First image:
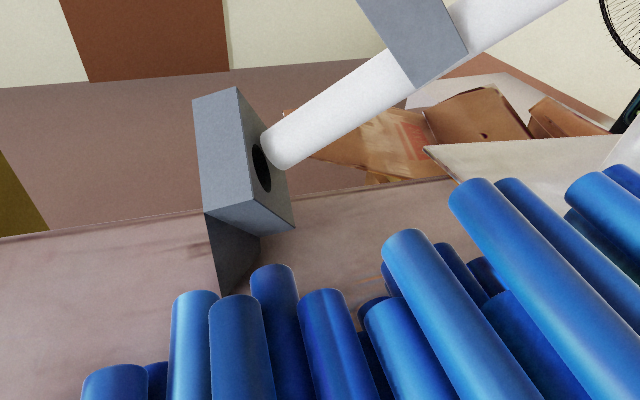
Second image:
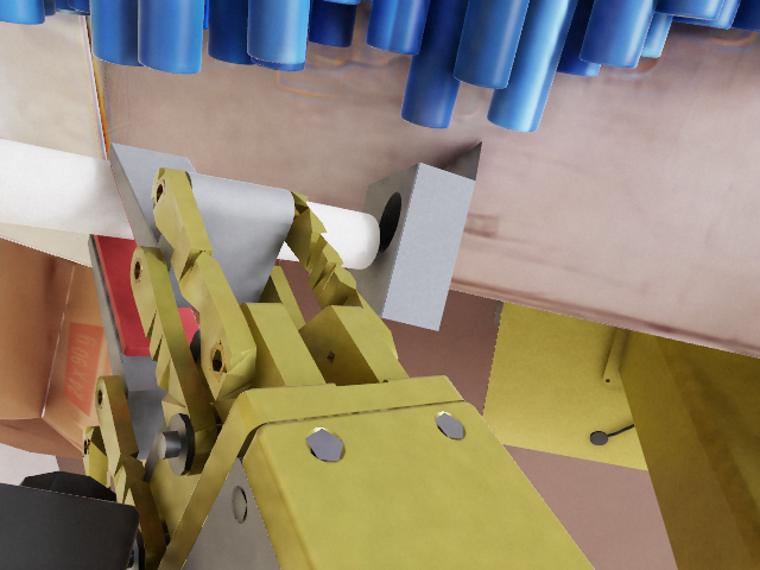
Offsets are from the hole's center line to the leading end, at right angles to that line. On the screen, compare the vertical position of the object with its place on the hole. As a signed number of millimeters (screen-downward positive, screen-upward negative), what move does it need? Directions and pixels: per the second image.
-10.5 mm
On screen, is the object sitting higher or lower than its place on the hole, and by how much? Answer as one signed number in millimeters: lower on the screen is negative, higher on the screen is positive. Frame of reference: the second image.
-10.5 mm
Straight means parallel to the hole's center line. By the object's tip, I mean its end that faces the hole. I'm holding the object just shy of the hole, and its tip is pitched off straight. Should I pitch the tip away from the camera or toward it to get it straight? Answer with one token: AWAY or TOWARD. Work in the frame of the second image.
TOWARD
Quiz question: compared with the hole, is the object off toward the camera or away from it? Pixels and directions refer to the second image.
Away from it
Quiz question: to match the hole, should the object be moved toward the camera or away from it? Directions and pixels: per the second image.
Toward it
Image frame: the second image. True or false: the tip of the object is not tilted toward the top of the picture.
False
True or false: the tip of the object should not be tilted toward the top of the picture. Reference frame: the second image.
True
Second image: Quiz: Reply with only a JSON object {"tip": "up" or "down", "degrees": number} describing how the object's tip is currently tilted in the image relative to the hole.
{"tip": "up", "degrees": 4}
